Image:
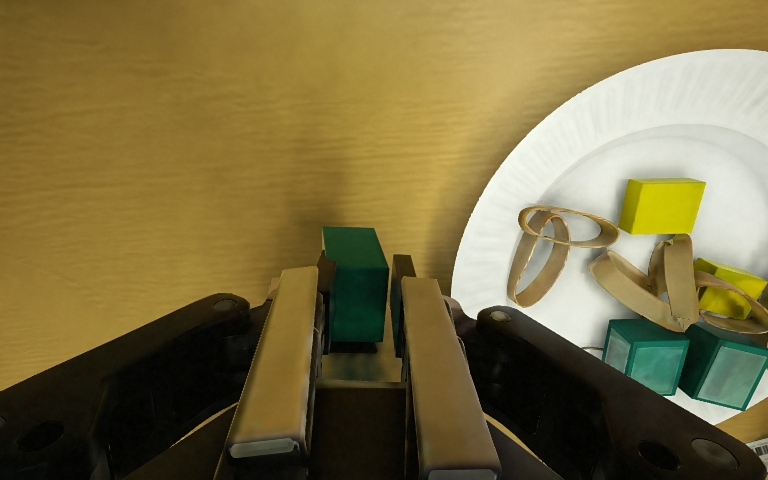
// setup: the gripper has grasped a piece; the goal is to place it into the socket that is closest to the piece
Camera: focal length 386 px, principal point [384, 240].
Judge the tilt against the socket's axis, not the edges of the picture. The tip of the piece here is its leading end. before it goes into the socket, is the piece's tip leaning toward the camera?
no

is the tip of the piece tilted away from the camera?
yes

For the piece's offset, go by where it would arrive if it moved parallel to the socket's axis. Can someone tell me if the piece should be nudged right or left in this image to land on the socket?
It should be nudged left.
